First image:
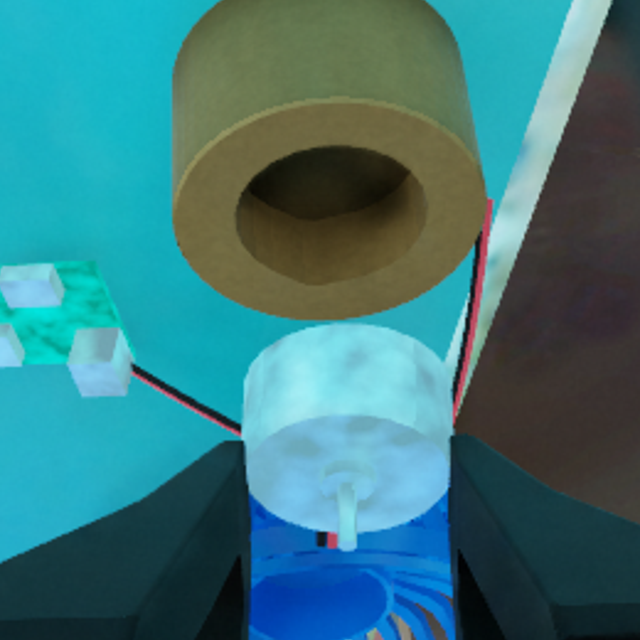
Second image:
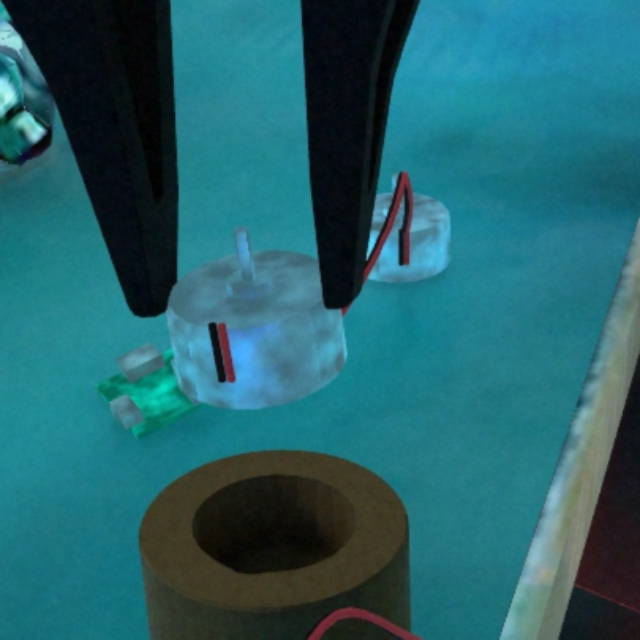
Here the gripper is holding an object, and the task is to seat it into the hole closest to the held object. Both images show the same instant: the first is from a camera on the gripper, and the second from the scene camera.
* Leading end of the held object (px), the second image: (261, 362)
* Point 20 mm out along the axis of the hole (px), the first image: (342, 338)
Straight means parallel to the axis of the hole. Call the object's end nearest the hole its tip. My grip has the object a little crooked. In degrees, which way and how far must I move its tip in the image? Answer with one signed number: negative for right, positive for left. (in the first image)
4°
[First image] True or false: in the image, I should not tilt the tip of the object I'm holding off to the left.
False
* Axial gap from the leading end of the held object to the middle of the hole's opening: 28 mm
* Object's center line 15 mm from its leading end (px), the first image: (347, 498)
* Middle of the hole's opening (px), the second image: (272, 522)
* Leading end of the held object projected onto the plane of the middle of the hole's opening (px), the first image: (331, 220)
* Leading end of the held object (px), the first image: (347, 389)
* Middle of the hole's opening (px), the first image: (330, 218)
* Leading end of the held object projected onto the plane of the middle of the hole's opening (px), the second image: (273, 524)
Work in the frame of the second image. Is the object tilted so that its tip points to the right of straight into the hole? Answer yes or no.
yes
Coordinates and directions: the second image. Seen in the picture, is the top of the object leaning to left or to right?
left
